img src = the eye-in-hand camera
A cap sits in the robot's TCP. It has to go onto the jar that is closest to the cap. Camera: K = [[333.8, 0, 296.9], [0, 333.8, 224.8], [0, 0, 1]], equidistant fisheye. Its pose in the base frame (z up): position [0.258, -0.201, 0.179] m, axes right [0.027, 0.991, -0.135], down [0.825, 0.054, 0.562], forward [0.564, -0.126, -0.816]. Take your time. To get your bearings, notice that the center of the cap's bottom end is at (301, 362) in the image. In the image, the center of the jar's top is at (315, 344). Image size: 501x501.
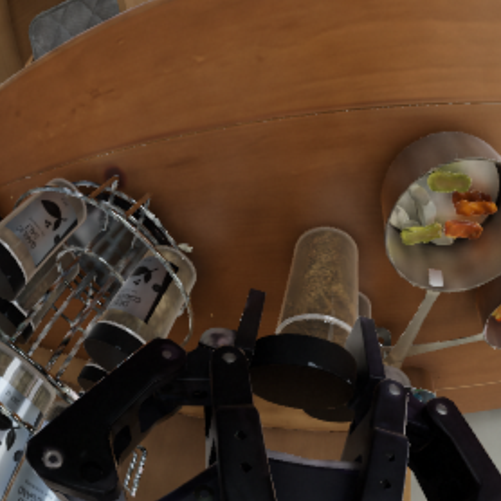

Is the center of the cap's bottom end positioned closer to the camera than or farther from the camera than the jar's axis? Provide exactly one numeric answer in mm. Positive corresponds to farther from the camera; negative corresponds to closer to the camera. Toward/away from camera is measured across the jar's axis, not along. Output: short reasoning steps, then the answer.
Leading end at (301, 362), jar at (315, 344)
Gap along the axis ≈ 28.1 mm
Pushed straight on, it lands at (309, 311)
Its miss has a component of 31.0 px closer to the camera
Scale that way ≈ 1.23 px/mm
Offset = 31.0 / 1.23 = 25.2 mm
So: -25.2

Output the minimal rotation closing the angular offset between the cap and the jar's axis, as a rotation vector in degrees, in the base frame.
[-1, -4, 0]

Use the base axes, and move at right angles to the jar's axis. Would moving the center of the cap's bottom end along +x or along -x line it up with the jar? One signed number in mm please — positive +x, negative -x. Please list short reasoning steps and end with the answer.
Move right ≈ 5.2 mm, along [0.07, 1.00, 0.00]
Move farther from the camera ≈ 25.1 mm, along [1.00, -0.07, 0.00]
x: 5.2 × 0.07 + 25.1 × 1.0 = 25.5 mm
So: 25.5
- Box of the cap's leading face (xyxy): [247, 333, 356, 385]
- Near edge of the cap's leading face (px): (304, 334)
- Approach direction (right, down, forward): [0.13, -0.56, 0.82]
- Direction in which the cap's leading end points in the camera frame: [0.15, -0.61, 0.77]
